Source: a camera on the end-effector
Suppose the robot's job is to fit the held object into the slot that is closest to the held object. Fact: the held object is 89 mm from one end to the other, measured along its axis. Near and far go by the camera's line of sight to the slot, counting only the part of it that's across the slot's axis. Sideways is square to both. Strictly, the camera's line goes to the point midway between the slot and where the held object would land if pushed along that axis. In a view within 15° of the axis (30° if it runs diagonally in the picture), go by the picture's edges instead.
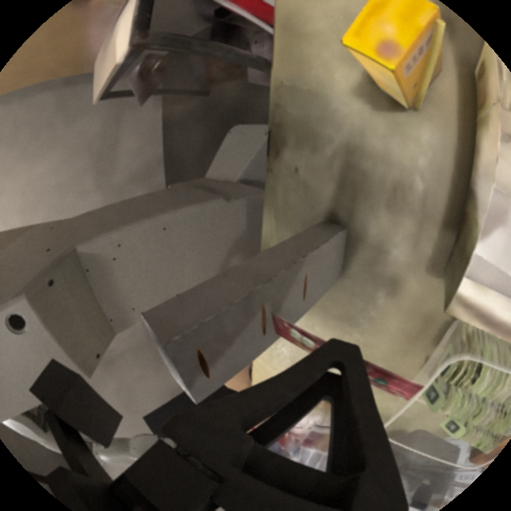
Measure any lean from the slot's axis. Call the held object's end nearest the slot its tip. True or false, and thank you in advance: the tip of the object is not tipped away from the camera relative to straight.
True
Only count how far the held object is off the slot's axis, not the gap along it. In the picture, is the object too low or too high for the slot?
It's too high in the picture.
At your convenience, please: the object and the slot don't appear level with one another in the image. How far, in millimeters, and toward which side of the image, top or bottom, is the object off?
Toward the top, 1.5 mm
